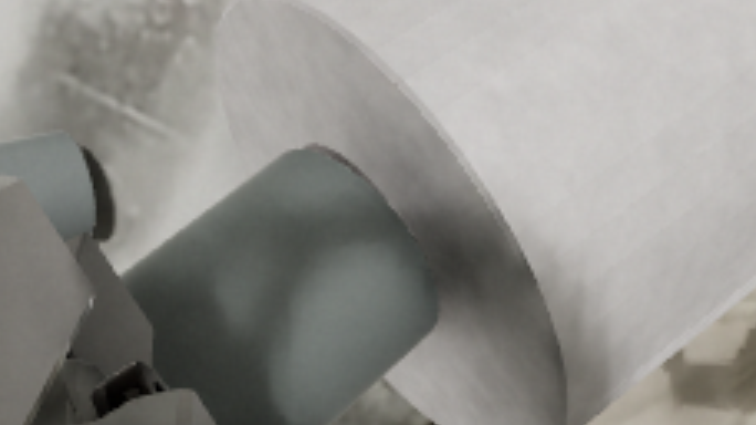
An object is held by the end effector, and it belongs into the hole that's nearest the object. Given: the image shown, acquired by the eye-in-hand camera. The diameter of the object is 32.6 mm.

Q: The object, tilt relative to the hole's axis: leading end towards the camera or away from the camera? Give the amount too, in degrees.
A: away, 6°
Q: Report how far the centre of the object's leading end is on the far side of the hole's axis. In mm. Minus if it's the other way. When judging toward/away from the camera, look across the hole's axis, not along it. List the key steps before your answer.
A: Leading end at (352, 245), hole at (363, 240)
Gap along the axis ≈ 7.0 mm
Pushed straight in, it lands at (390, 219)
Its miss has a component of 34.3 px towards the camera
Scale that way ≈ 2.38 px/mm
Offset = 34.3 / 2.38 = 14.4 mm
Final answer: -14.4
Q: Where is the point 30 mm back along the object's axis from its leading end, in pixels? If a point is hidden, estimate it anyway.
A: (191, 379)
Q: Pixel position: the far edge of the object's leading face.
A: (315, 271)
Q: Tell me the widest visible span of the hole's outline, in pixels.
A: 223 px
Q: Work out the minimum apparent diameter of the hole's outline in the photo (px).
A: 77 px
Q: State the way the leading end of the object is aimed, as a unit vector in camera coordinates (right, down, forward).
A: [0.73, -0.58, 0.37]
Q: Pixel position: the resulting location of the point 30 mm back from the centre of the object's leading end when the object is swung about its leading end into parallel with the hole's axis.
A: (175, 364)
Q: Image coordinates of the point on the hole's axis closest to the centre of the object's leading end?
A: (328, 264)
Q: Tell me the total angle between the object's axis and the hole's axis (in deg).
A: 8°
